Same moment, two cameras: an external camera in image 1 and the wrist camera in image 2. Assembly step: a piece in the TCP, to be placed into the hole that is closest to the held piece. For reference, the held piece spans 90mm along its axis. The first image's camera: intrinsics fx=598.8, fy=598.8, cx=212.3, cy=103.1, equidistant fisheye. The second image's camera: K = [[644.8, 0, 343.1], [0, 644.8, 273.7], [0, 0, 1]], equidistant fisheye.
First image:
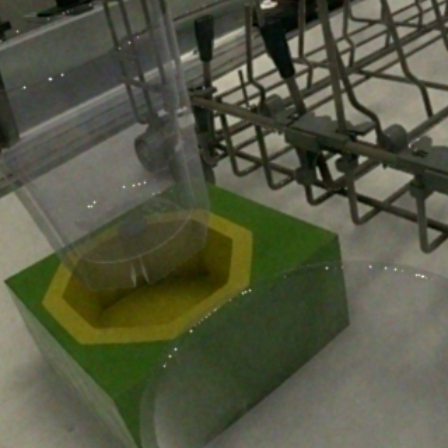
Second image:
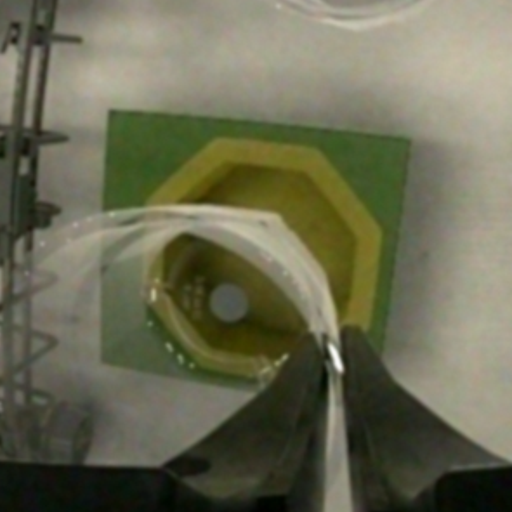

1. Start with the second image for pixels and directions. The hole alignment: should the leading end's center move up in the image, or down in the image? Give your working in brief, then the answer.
Leading end at [232, 297], hole at [254, 263]
Gap along the axis ≈ 9.1 mm
Pushed straight in, it lands at [239, 290]
Its miss has a component of 27.5 px down in the image
Scale that way ≈ 2.77 px/mm
Offset = 27.5 / 2.77 = 9.9 mm
So: Up
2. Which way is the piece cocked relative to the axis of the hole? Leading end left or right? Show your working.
Leading end at [232, 297]
50 mm back along its center line: [197, 346]
If it were straight, that would be at [181, 347]
The difference has a component of 15.4 px right
At about 3.47 px/mm, that's 15.4 / 3.47 = 4.4 mm
Its back end leans asin(4.4 / 50) = 5° that way, so its leading end points left
So: Left
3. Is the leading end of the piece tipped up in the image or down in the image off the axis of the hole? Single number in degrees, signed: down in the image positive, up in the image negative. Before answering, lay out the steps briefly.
Leading end at [232, 297]
50 mm back along its center line: [197, 346]
If it were straight, that would be at [181, 347]
The difference has a component of 2.5 px up in the image
At about 3.5 px/mm, that's 2.5 / 3.5 = 0.7 mm
Its back end leans asin(0.7 / 50) = 1° that way, so its leading end points down in the image
So: +1
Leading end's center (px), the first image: [137, 237]
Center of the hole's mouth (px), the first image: [147, 269]
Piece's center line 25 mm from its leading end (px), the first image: [116, 188]
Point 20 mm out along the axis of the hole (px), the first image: [134, 229]
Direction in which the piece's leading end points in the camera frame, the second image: [0.03, -0.22, 0.97]
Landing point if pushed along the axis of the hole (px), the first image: [143, 254]
